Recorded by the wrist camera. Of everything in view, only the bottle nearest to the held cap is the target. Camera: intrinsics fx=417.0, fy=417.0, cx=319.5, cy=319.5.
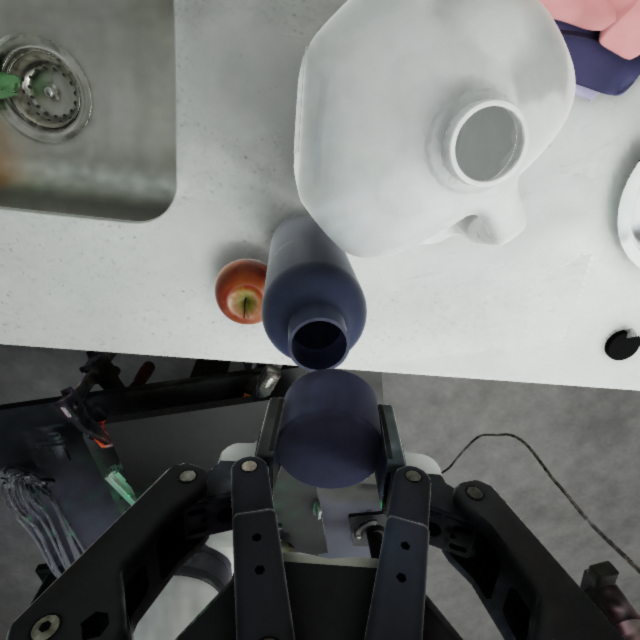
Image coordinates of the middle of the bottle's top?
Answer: [319, 345]

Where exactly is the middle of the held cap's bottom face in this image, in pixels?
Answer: [330, 406]

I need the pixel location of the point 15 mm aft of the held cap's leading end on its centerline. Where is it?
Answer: [330, 430]

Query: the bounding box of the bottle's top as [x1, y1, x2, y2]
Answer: [288, 317, 349, 372]

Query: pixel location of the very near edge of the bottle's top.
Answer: [314, 317]

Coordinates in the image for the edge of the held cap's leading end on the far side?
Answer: [336, 441]

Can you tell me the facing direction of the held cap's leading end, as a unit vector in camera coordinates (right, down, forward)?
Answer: [0.04, -0.47, 0.88]

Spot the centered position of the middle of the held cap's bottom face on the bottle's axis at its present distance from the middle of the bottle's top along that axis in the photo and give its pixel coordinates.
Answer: [328, 411]

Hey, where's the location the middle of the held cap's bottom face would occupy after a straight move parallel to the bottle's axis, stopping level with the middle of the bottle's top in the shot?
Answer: [320, 341]

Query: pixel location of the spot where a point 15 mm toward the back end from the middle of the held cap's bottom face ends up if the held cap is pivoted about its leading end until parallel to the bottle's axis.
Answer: [334, 428]

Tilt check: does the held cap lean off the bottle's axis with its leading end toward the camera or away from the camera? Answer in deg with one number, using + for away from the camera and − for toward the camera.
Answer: -2

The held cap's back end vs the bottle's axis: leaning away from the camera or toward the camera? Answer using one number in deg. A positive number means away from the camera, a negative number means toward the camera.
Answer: +2

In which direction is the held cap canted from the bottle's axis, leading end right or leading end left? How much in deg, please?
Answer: 7° right

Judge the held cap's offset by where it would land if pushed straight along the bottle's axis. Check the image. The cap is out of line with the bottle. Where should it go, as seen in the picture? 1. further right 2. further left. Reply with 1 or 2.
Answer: 2

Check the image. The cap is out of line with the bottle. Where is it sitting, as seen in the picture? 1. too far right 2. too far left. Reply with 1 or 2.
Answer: 1

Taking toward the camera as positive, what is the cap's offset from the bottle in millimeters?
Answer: 2 mm

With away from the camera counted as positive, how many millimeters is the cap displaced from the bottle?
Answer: -2 mm
